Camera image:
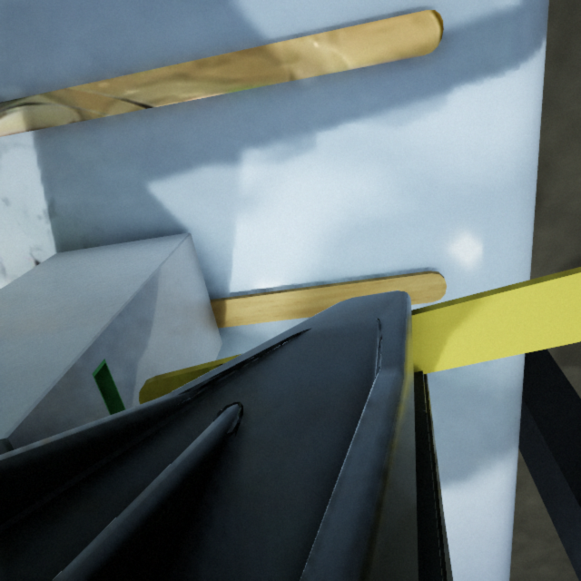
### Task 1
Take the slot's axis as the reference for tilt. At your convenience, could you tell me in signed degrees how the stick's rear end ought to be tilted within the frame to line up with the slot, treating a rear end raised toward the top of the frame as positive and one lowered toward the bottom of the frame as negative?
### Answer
-7°
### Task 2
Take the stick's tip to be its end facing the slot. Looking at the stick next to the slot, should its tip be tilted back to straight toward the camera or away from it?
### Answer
Its tip should be tilted back toward the camera.
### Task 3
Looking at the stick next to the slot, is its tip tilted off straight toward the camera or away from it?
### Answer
Its tip is tilted off away from the camera.
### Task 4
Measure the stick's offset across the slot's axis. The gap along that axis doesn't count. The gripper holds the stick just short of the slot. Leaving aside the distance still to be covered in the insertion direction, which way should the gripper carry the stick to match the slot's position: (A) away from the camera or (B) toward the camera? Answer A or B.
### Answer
B
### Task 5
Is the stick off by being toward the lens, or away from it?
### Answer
Away from the lens, 5.1 mm.
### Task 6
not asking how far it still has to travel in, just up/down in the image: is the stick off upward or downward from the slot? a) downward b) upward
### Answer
a
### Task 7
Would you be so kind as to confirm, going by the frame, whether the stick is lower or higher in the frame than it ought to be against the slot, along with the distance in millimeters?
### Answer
Lower, 1.8 mm
